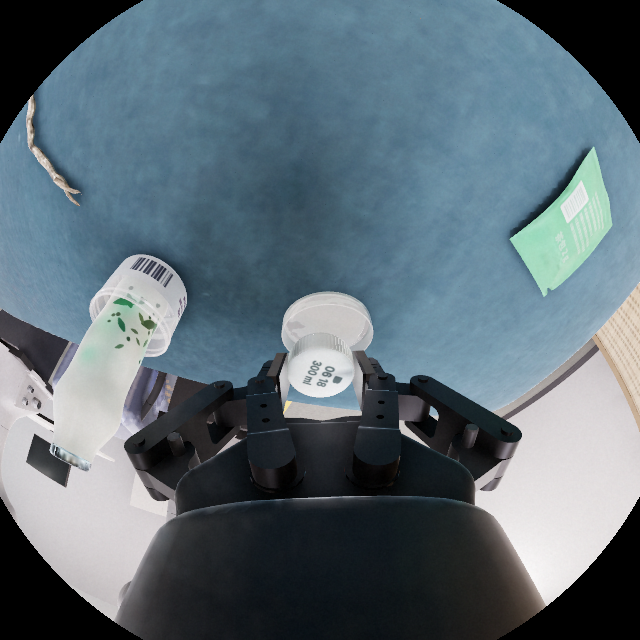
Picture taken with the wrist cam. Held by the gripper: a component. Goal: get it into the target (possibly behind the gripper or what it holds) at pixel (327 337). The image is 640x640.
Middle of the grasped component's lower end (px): [320, 357]
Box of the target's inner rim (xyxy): [282, 305, 371, 362]
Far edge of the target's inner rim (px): [327, 363]
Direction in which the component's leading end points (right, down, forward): [-0.02, -0.49, 0.87]
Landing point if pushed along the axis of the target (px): [320, 344]
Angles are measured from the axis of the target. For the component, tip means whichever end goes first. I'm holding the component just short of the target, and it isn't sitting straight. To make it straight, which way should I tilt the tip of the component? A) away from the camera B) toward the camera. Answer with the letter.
B
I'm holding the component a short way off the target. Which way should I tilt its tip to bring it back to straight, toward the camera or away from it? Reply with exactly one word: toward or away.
toward
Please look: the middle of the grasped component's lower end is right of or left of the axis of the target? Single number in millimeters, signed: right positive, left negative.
-5
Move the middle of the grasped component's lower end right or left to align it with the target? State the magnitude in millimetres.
Right, 5 mm
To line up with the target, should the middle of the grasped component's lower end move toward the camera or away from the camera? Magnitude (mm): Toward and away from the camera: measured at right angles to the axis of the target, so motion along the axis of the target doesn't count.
Toward, 6 mm
